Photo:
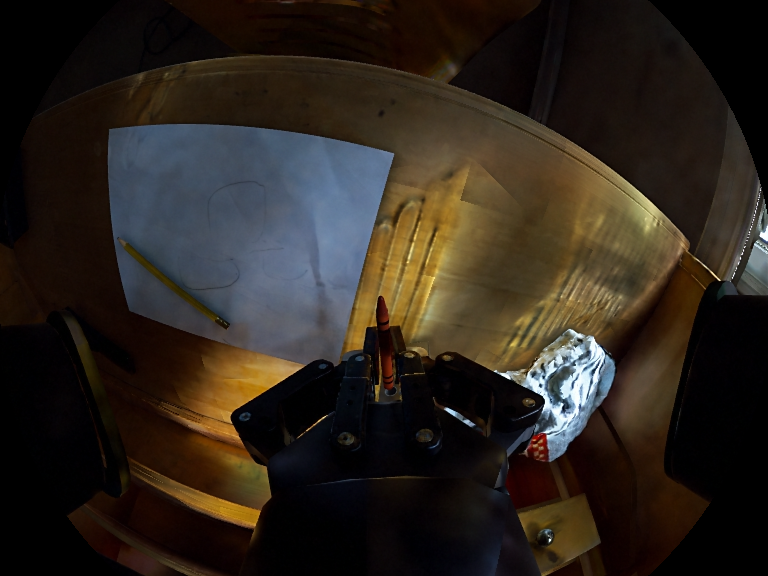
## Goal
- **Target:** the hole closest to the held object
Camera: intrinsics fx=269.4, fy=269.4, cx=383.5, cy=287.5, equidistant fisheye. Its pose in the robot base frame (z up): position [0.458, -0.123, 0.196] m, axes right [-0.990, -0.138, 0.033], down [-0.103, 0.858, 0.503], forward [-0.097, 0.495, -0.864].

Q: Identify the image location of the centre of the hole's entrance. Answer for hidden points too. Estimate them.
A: [390, 391]

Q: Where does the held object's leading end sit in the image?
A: [388, 386]

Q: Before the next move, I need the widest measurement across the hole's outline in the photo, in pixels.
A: 11 px

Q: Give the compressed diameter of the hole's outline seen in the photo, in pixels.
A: 9 px

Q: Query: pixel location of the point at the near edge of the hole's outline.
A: [392, 395]

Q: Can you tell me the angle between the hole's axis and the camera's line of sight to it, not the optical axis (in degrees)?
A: 38.7°

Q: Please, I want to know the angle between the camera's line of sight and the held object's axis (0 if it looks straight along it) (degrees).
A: 37.6°

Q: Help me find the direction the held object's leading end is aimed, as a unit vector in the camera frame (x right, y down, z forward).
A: [0.06, 0.85, 0.52]

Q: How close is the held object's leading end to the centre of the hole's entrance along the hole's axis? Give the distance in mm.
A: 8.9 mm

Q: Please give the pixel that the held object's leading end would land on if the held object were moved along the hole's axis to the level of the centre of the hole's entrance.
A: [390, 392]

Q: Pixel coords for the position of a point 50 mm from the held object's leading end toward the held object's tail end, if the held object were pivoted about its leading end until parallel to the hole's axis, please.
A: [373, 341]

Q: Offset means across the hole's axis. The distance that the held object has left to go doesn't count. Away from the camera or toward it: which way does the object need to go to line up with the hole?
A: away

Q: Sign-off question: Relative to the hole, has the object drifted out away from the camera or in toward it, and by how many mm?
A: In toward the camera, 1.7 mm

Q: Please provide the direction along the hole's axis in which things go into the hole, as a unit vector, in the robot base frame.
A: [-0.35, 0.94, 0.00]

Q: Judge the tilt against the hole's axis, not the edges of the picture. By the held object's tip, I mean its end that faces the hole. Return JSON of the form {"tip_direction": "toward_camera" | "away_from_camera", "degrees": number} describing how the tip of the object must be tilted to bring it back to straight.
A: {"tip_direction": "toward_camera", "degrees": 3.0}

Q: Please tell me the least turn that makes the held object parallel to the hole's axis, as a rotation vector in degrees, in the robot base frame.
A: [1, 0, 9]

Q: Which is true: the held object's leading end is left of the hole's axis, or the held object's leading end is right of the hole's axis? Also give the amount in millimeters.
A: left, 0.7 mm

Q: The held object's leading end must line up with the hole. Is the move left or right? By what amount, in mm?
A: right, 0.7 mm

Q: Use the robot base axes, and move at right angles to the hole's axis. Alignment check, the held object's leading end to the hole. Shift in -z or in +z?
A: -z

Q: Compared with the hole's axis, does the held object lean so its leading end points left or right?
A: left

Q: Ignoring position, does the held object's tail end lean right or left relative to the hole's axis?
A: right

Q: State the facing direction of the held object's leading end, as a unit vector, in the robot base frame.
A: [-0.20, 0.98, -0.02]
